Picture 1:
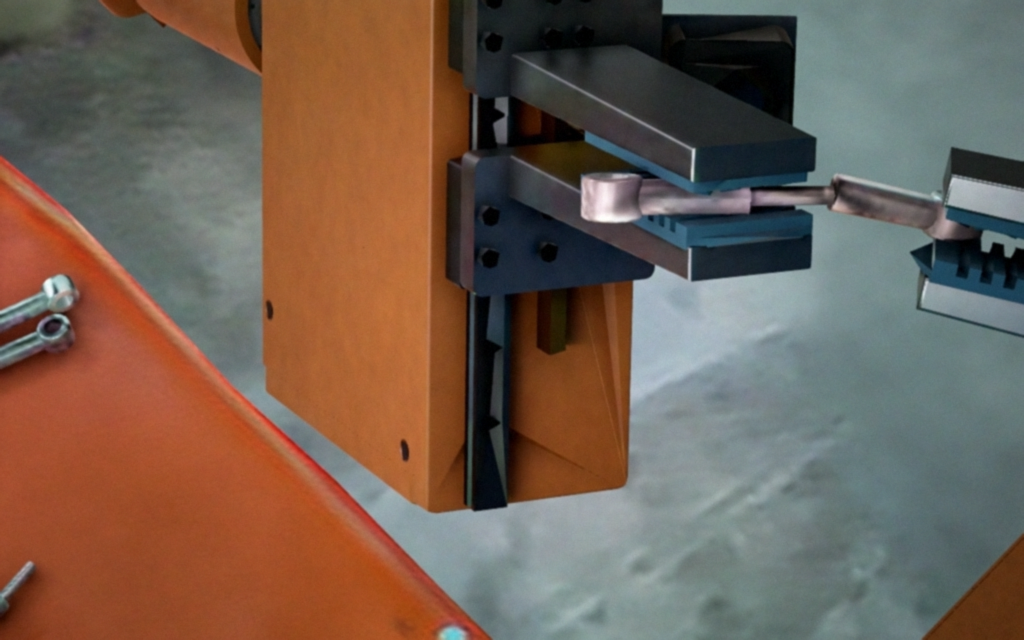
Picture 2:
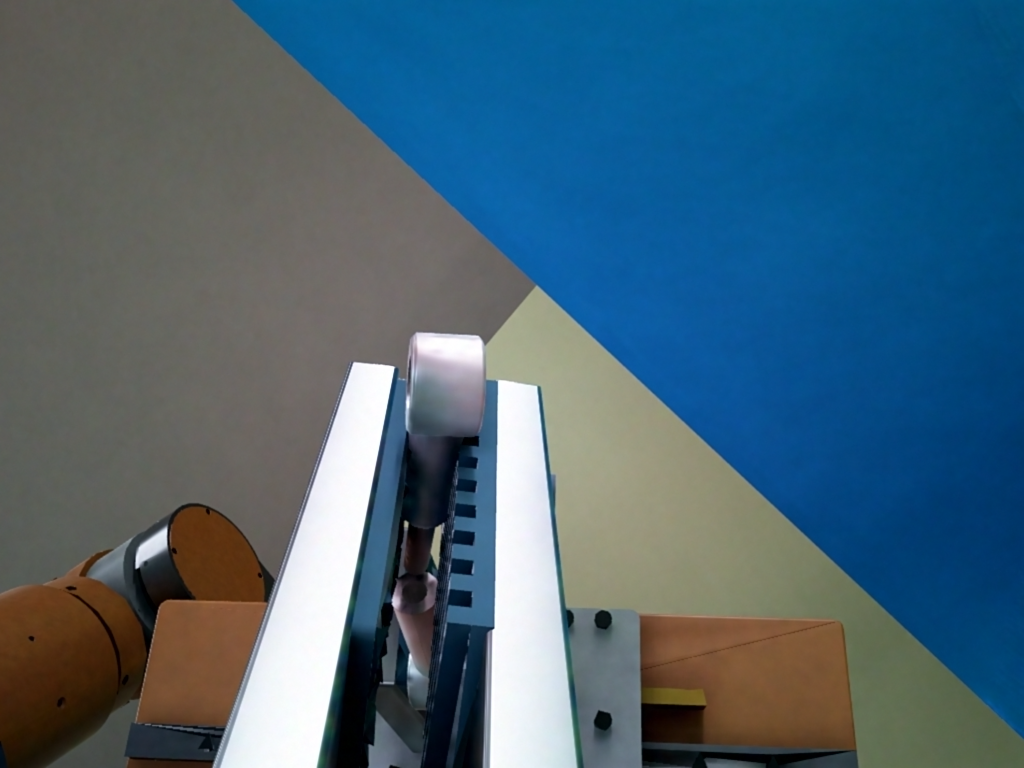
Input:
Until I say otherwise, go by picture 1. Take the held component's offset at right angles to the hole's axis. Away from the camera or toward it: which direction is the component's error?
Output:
Toward the camera.

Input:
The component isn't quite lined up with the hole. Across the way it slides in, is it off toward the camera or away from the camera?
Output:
toward

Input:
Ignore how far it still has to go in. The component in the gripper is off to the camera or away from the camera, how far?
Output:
To the camera, 3.6 mm.

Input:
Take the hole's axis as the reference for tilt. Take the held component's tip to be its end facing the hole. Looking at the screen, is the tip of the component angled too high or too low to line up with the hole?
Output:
Too high

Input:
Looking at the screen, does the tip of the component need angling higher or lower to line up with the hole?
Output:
Lower

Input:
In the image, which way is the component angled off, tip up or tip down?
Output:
Tip up

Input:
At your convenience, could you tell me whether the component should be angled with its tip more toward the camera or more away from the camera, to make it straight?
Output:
Away
